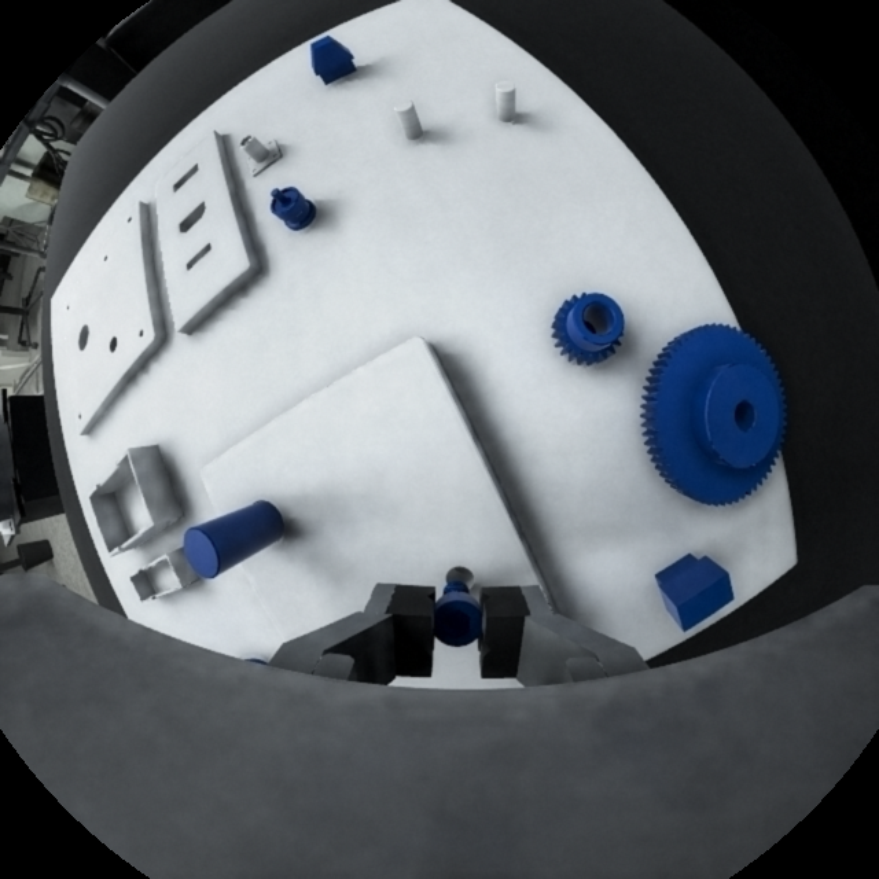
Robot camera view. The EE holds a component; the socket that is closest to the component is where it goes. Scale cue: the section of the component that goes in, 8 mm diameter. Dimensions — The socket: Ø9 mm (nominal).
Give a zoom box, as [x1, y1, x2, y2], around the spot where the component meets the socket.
[410, 510, 550, 650]
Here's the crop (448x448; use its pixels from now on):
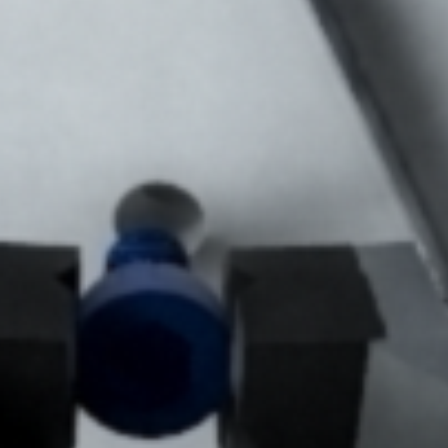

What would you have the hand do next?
Swing the component's tail end 5° left and 13° away from the camera, pivoting on its leading end. Shift the component 0.2 cm toward the camera. Then push it straight in.
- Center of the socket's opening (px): (159, 223)
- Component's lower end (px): (146, 264)
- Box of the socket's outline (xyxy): [114, 183, 205, 261]
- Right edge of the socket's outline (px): (203, 233)
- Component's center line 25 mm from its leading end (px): (150, 352)
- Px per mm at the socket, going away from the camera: 8.7
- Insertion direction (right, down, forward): [0.16, -0.08, 0.98]
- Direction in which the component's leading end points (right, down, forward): [0.03, 0.13, 0.99]
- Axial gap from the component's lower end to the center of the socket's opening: 0.5 cm
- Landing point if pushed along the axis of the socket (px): (152, 243)
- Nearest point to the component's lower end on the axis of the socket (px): (154, 243)
